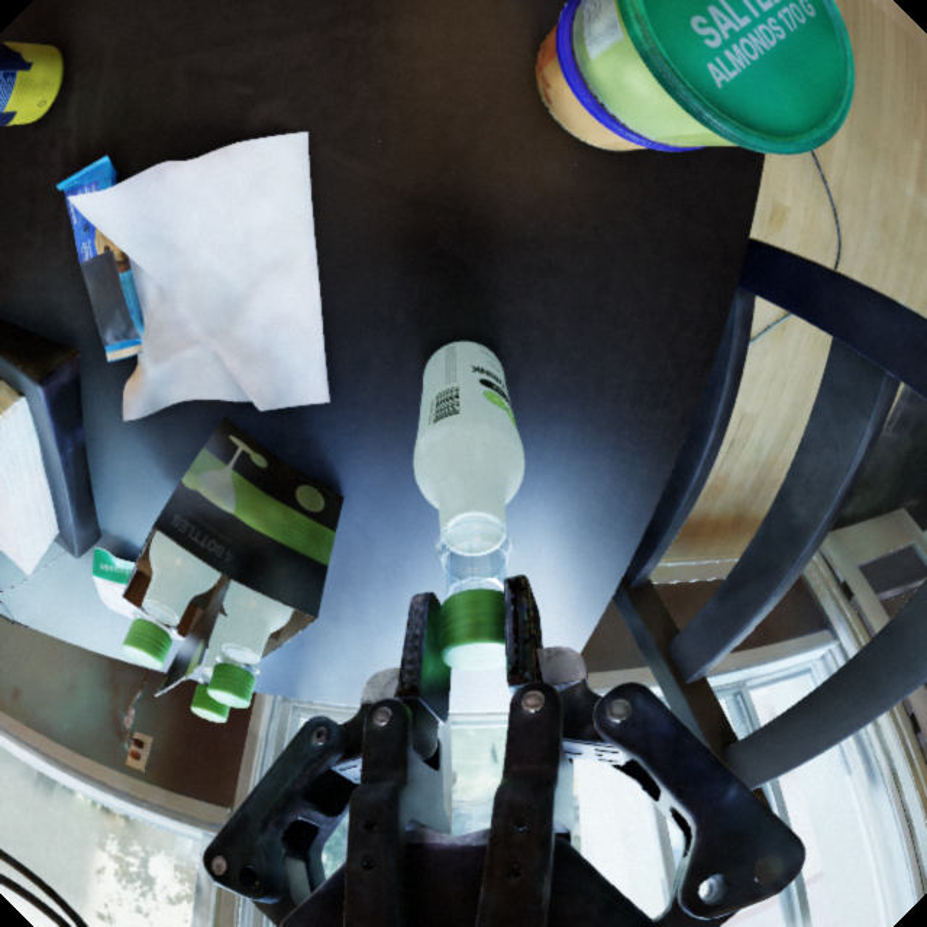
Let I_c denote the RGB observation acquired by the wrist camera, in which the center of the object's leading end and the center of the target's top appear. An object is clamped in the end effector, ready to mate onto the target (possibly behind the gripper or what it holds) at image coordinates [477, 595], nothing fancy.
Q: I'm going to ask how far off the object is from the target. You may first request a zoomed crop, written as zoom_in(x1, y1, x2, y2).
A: zoom_in(390, 540, 540, 690)
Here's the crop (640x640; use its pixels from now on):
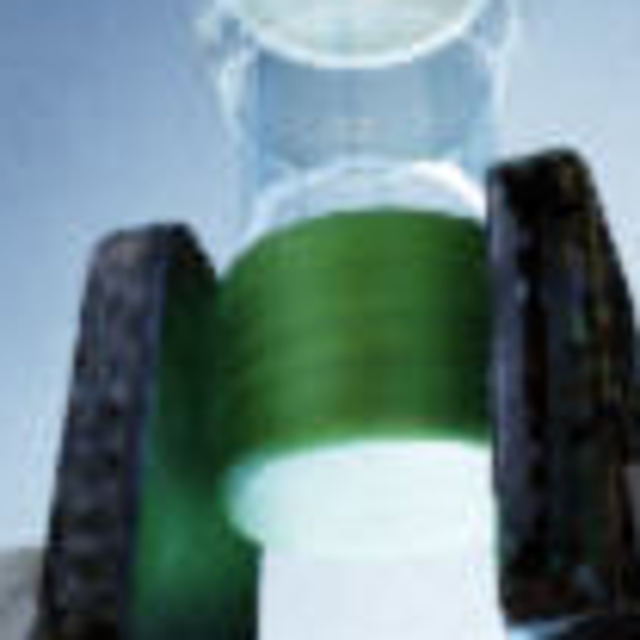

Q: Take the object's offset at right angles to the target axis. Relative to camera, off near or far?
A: Far

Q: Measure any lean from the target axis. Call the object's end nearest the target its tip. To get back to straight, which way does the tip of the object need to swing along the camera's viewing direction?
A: Away from the camera

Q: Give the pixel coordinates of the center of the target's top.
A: (372, 235)

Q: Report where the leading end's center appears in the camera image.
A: (381, 293)

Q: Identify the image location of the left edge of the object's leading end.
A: (212, 298)

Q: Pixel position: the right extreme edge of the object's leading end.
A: (549, 284)

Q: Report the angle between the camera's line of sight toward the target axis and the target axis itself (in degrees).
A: 54°

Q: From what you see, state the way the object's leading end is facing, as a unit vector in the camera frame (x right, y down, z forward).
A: [-0.01, -0.65, 0.76]

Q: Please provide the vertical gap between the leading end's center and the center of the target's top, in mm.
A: 3.7 mm

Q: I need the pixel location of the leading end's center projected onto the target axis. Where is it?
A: (374, 275)

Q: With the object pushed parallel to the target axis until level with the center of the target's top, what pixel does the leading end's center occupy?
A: (378, 253)
